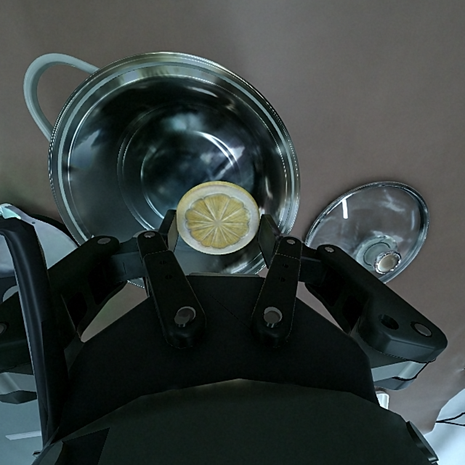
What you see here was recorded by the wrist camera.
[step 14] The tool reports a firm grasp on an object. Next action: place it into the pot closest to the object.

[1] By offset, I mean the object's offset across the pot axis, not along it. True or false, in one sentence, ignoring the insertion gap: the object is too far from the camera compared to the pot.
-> False, it is not too far from the camera.
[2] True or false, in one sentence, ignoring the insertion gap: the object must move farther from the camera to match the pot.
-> True, it must move farther from the camera.
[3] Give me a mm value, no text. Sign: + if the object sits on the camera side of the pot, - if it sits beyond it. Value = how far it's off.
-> 19.7
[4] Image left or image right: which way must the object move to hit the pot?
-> Image left
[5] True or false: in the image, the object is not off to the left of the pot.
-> True
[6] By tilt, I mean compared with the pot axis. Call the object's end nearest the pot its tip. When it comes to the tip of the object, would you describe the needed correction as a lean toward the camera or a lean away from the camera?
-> Away
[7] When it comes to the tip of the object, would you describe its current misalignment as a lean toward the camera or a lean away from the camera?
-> Toward
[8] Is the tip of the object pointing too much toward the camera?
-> Yes
